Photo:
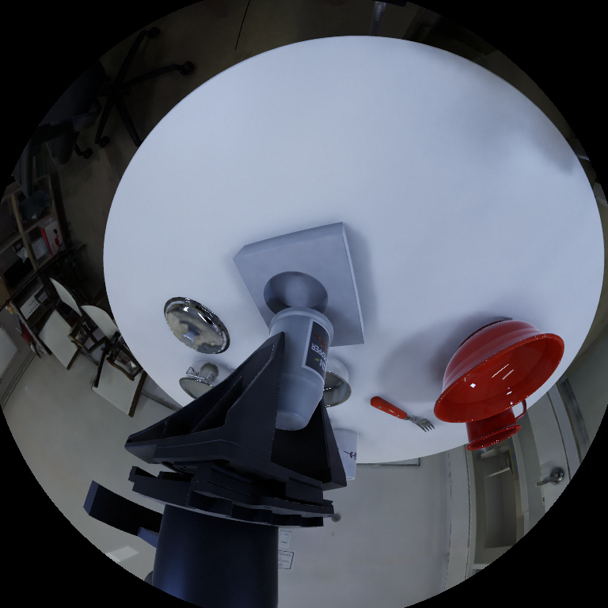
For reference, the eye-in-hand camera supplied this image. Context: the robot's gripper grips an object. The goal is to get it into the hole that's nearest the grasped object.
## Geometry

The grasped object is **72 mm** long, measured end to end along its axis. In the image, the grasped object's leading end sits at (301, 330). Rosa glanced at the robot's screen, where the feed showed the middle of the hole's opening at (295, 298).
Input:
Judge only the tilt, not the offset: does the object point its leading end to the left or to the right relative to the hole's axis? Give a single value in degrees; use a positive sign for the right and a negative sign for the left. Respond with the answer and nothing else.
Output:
0

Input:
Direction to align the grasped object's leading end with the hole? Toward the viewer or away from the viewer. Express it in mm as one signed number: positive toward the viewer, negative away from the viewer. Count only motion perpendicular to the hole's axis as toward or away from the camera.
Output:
+15

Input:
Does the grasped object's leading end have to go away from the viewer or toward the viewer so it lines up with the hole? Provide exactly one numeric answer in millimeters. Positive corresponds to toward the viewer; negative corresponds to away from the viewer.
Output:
+15

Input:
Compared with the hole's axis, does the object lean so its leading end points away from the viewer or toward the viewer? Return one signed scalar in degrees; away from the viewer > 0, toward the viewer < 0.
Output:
+4
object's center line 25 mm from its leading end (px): (295, 356)
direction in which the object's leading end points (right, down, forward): [0.14, -0.58, 0.80]
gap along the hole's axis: 15 mm
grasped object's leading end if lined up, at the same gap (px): (290, 311)
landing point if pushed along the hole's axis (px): (304, 317)
